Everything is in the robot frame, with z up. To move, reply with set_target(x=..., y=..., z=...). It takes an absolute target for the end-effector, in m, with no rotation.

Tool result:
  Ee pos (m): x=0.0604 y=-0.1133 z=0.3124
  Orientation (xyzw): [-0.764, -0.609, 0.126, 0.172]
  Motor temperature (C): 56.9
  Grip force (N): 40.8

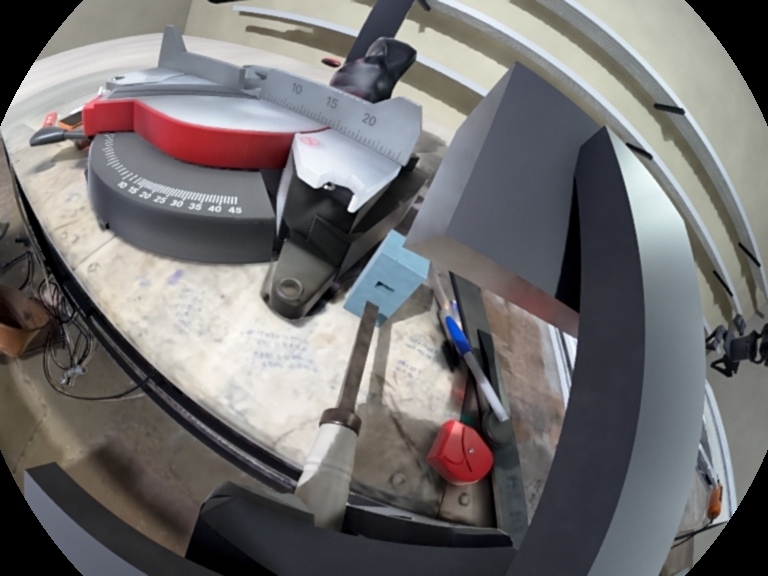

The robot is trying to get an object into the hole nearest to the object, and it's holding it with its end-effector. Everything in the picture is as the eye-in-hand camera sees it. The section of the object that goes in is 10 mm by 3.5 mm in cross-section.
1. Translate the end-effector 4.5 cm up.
set_target(x=0.0604, y=-0.1133, z=0.3574)

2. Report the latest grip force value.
40.8 N
